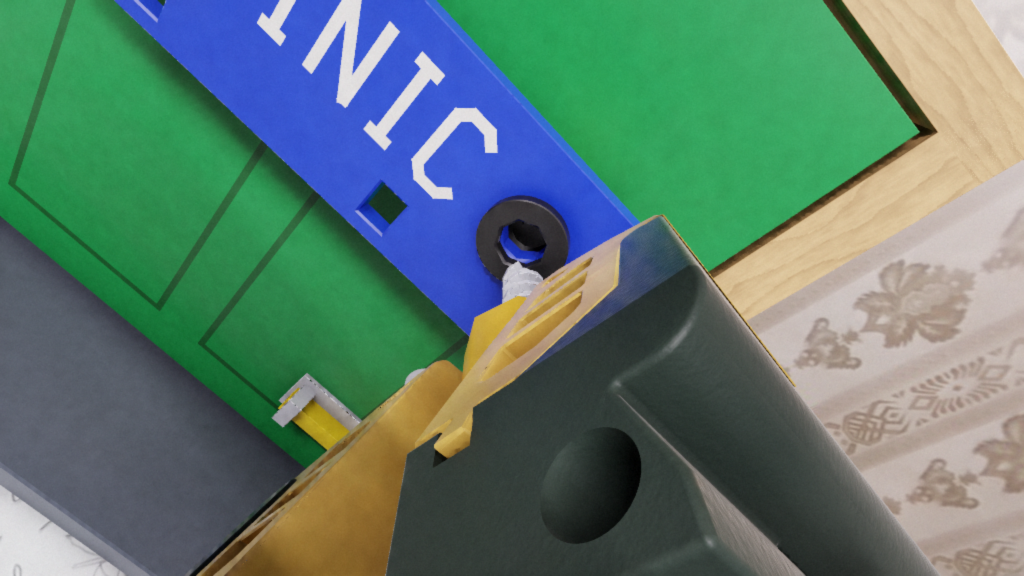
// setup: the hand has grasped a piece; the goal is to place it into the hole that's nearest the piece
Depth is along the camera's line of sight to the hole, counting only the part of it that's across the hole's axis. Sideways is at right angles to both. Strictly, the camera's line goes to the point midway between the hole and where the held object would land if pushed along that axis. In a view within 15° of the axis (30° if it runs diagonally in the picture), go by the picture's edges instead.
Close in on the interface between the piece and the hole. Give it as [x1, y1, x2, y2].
[440, 180, 600, 340]
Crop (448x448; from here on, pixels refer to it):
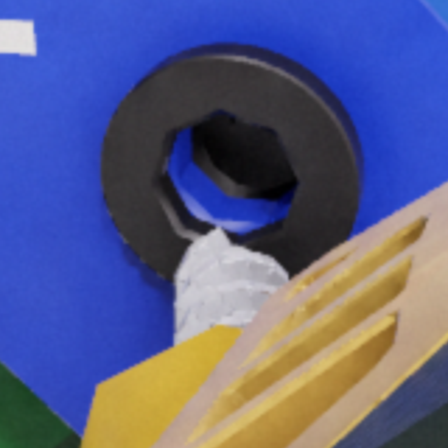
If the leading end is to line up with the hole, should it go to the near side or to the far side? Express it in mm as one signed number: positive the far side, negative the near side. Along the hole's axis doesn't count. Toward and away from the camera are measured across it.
-6.5
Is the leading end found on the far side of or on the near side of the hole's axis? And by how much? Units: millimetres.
Far side, 6.5 mm
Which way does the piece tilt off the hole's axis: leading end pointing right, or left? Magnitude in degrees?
Left, 14.7°
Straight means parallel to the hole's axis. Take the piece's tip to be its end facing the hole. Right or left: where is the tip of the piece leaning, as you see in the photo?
left
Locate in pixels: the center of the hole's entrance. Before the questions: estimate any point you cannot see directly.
(226, 184)
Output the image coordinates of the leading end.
(230, 272)
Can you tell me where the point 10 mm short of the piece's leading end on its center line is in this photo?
(234, 332)
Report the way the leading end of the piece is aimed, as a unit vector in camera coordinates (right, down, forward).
[-0.01, -0.53, 0.85]
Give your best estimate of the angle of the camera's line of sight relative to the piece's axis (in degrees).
30.6°
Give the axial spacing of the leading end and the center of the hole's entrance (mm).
2.3 mm
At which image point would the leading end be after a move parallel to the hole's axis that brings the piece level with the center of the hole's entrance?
(236, 261)
